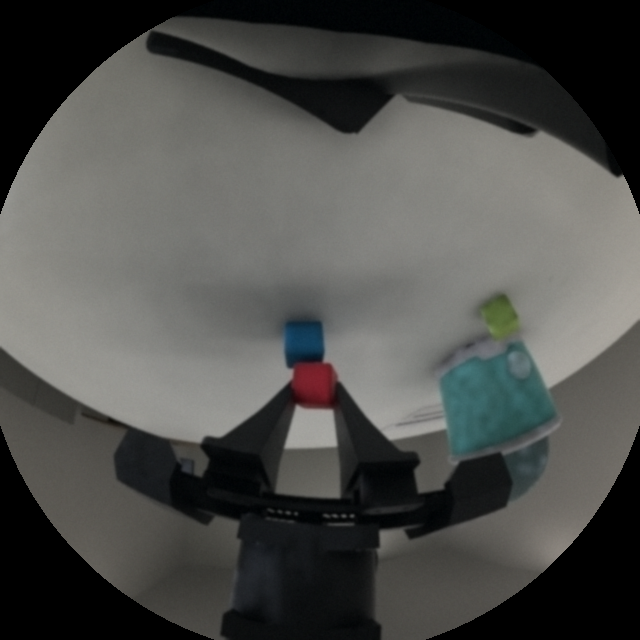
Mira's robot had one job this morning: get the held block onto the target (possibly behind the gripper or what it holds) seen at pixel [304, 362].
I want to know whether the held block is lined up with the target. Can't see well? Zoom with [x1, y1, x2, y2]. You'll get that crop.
[260, 330, 370, 440]
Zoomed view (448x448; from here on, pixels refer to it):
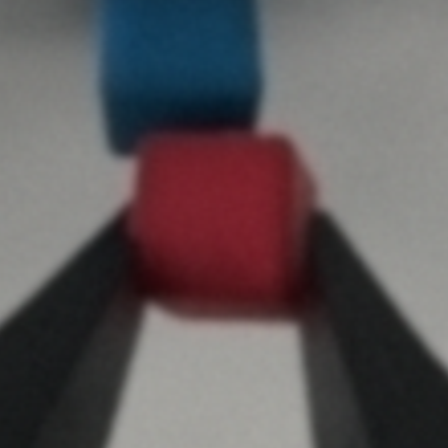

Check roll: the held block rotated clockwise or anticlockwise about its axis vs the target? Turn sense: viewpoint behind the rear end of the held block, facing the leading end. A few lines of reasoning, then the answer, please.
Across its leading end, its midline runs from (163, 157) to (306, 155)
Matched to the target, that would run from (159, 149) to (307, 162)
So it's rolled about 18° anticlockwise
Final answer: Anticlockwise

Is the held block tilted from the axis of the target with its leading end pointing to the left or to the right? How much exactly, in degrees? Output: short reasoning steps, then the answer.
Leading end at (233, 156)
20 mm back along its center line: (224, 275)
If it were straight, that would be at (240, 272)
The difference has a component of 16.4 px to the left
At about 6.4 px/mm, that's 16.4 / 6.4 = 2.6 mm
Its rear end leans asin(2.6 / 20) = 7° that way, so its leading end points to the right
Final answer: Right, 7°

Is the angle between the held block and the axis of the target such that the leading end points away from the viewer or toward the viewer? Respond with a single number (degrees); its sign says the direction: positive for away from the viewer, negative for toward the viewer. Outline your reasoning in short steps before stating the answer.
If it were straight, the held block would be seen about 67° from end-on
It's seen about 72° from end-on
Its rear end leans 72 - 67 = 5° away from the viewer, so its leading end points toward the viewer
Final answer: -5

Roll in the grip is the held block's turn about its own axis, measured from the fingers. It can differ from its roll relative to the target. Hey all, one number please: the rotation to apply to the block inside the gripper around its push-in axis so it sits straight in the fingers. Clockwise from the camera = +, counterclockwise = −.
15°

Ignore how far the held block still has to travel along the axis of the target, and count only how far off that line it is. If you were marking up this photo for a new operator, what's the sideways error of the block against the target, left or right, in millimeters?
Right, 8.3 mm

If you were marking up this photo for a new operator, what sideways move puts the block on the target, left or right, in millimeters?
Left, 8.3 mm

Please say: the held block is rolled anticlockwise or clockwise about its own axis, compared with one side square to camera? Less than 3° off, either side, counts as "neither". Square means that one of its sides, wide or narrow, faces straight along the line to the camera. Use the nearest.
Anticlockwise

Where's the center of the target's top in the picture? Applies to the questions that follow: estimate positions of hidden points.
(181, 131)

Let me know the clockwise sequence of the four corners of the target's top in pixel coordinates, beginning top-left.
(100, 99), (263, 96), (252, 159), (110, 162)

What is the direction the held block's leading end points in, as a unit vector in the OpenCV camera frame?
[0.07, -0.86, 0.50]

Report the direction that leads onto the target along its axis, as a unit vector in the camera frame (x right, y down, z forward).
[-0.06, -0.81, 0.58]

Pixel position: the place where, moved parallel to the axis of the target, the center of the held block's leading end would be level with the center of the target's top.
(231, 130)
